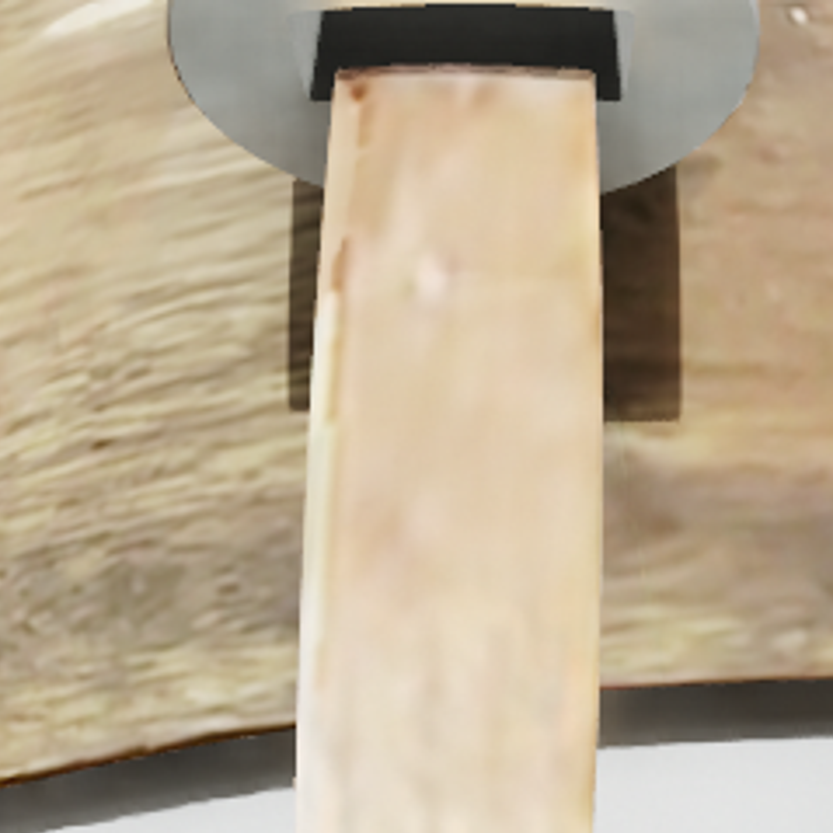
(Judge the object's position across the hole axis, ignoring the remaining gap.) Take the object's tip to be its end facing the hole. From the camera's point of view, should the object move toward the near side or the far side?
Toward the near side.
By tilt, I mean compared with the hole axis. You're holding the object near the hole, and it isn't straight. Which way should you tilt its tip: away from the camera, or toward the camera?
away
